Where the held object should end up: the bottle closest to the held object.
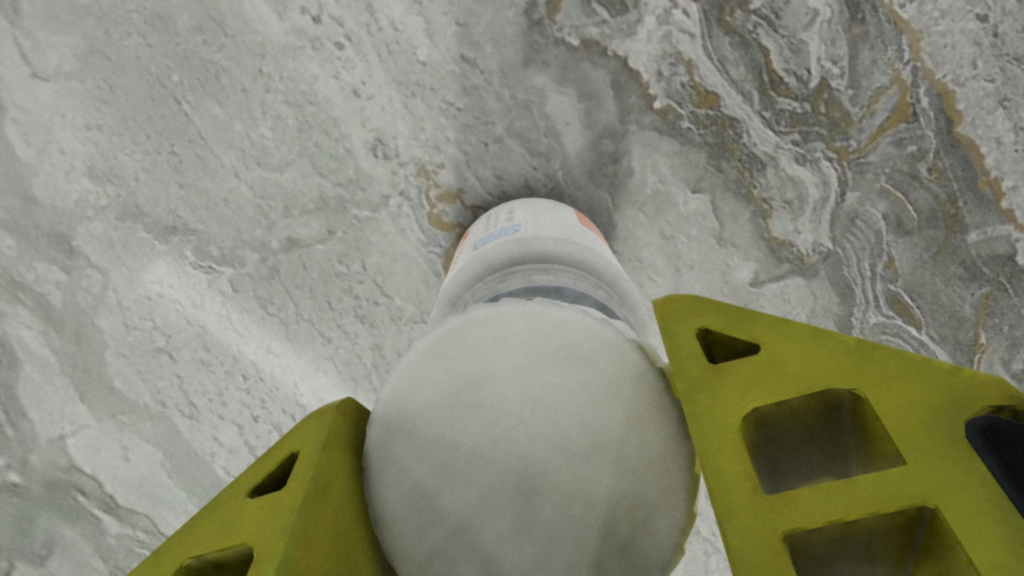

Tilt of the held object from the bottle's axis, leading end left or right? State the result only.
right

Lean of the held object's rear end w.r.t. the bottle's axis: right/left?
left

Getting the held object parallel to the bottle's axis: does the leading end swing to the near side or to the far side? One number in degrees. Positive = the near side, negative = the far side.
+20

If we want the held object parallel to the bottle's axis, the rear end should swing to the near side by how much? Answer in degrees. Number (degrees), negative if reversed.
-20
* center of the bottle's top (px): [542, 388]
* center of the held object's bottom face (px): [546, 452]
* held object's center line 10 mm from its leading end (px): [529, 464]
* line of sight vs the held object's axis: 15 degrees
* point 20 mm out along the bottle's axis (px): [546, 444]
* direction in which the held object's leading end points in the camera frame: [0.26, 0.08, 0.96]
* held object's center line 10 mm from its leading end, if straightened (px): [549, 491]
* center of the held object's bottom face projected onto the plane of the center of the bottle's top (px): [541, 389]
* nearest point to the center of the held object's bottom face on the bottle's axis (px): [547, 451]
